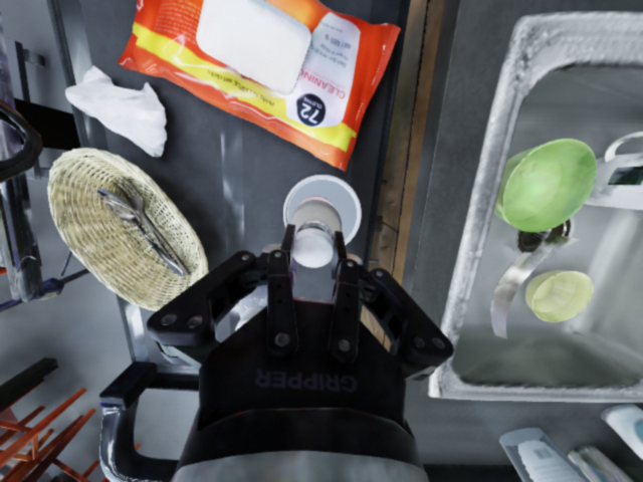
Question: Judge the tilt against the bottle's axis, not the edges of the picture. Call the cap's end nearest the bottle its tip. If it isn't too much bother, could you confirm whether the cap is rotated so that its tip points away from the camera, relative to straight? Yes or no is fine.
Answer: No
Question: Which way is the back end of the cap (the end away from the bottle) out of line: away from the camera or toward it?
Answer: Away from the camera
